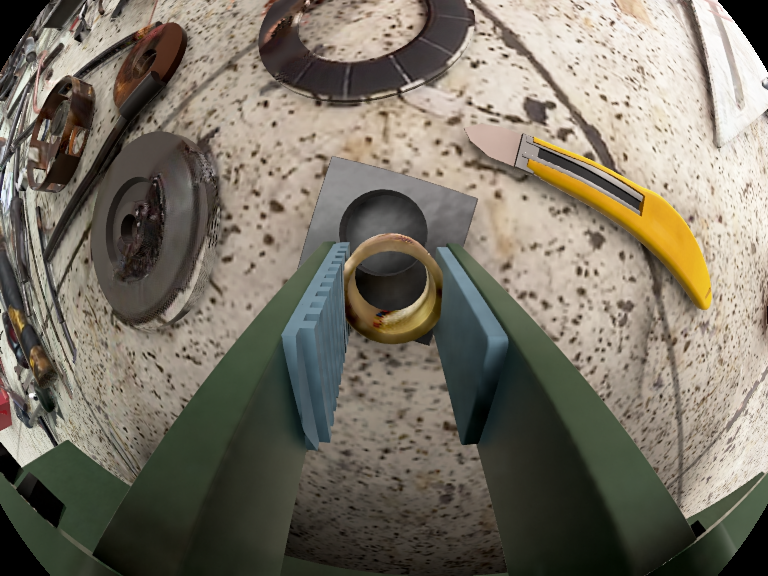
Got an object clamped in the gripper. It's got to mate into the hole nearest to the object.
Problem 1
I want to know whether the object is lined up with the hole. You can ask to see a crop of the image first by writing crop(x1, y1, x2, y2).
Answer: crop(250, 190, 500, 440)
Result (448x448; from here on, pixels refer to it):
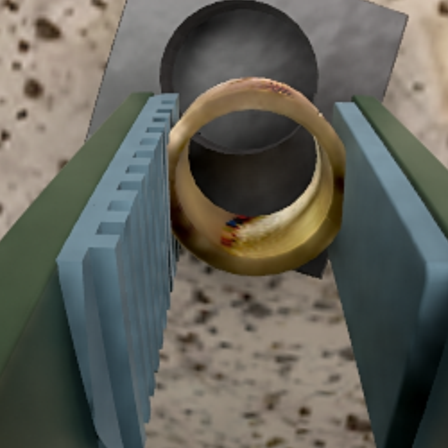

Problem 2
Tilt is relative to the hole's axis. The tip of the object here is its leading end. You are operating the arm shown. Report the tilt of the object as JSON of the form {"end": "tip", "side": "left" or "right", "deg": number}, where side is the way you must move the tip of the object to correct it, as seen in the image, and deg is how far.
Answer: {"end": "tip", "side": "right", "deg": 4.8}

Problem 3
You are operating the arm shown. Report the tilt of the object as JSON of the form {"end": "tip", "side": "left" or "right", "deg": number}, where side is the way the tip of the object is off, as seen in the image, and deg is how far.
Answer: {"end": "tip", "side": "left", "deg": 4.8}

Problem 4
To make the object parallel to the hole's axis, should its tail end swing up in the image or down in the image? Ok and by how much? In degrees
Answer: Up, 7.7°

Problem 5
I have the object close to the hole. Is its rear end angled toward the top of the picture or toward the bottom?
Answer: Bottom

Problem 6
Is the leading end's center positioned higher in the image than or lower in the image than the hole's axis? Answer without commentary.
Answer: Lower

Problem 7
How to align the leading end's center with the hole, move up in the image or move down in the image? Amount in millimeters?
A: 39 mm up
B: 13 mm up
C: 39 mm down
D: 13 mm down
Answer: B

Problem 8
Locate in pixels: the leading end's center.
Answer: (252, 157)

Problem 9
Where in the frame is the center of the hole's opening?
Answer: (237, 76)

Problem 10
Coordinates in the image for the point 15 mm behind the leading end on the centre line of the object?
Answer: (254, 182)

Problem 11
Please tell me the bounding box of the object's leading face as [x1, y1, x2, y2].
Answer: [172, 77, 332, 230]

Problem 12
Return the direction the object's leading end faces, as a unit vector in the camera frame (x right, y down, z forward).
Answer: [0.01, -0.26, 0.97]

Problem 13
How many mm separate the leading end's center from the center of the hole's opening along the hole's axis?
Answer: Can't tell exactly from nearly end-on: about 5 to 16 mm. A look from the side would settle it.

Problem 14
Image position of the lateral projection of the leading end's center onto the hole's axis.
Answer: (234, 74)

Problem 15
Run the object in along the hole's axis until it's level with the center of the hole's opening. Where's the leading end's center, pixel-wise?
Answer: (255, 153)
